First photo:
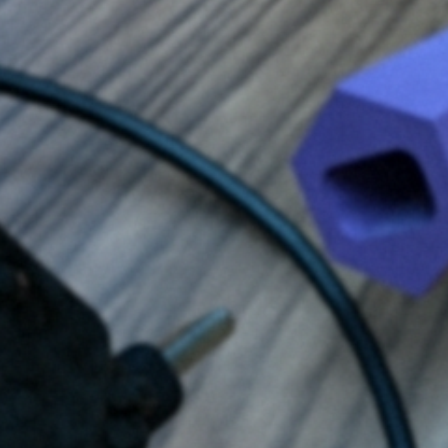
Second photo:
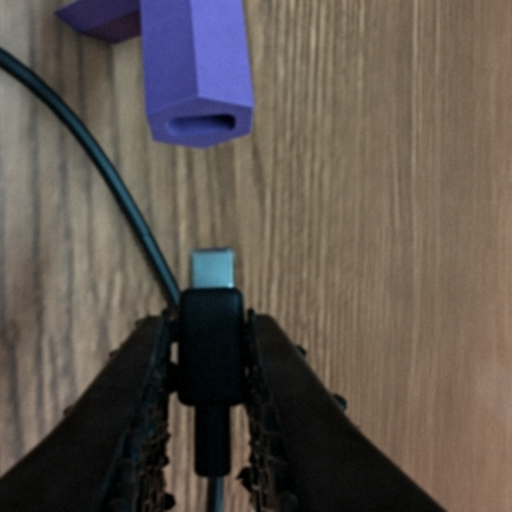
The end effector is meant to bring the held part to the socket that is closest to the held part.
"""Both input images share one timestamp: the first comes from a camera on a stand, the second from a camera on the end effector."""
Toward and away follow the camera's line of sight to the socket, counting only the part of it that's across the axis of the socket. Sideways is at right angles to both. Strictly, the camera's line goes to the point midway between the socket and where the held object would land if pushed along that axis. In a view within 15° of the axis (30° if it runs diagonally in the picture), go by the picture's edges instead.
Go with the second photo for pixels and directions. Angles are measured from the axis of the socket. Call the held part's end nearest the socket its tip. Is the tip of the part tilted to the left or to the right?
The tip is tilted to the right.

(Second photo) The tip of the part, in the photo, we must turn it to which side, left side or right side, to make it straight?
left
